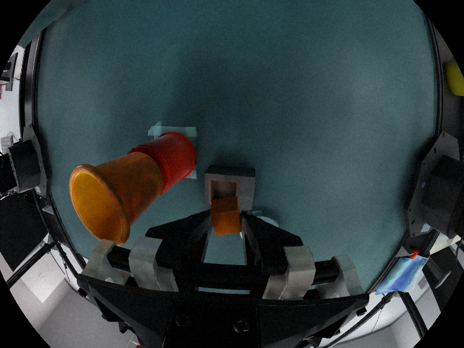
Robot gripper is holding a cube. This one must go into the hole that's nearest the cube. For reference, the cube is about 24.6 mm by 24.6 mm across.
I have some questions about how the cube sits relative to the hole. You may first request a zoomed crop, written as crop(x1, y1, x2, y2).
crop(170, 140, 270, 240)
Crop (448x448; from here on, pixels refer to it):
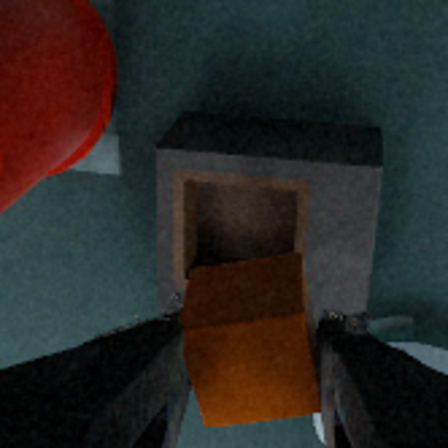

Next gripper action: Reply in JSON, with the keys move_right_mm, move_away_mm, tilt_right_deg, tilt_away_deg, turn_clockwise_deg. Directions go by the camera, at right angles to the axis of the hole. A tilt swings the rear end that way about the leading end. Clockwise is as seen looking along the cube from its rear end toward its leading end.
{"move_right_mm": -8.7, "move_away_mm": -4.0, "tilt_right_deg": -6, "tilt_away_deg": 1, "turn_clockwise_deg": 13}
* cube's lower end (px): (255, 307)
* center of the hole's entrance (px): (239, 237)
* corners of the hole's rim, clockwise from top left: (184, 179), (298, 190), (291, 291), (184, 280)
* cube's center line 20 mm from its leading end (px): (252, 360)
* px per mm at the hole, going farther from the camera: 3.6
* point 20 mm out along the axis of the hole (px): (224, 276)
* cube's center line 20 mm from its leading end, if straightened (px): (241, 359)
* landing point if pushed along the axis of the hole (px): (268, 261)
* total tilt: 6°
